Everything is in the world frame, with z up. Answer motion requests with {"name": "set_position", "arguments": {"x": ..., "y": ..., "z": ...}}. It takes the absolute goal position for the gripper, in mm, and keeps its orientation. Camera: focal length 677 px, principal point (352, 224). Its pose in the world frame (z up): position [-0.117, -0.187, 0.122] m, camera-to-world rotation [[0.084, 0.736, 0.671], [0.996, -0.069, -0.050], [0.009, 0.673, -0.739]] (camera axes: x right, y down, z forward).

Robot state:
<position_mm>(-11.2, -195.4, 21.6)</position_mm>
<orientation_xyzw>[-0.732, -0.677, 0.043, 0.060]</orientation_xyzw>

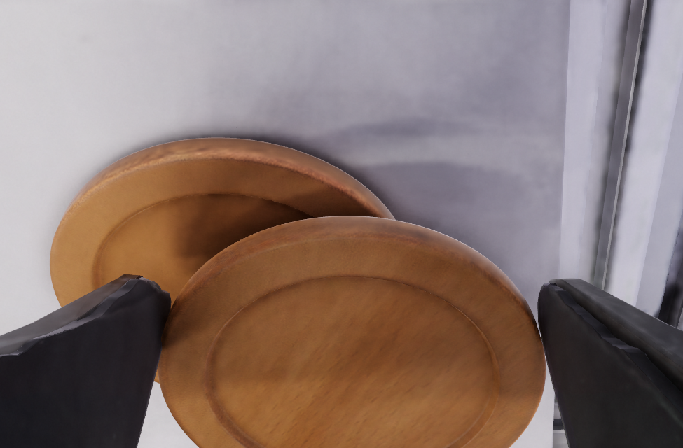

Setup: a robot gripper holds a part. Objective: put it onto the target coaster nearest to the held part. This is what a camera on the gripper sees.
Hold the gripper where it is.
{"name": "set_position", "arguments": {"x": -11.2, "y": -195.4, "z": 21.6}}

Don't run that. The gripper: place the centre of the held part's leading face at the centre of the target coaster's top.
{"name": "set_position", "arguments": {"x": -20.6, "y": -224.2, "z": 5.8}}
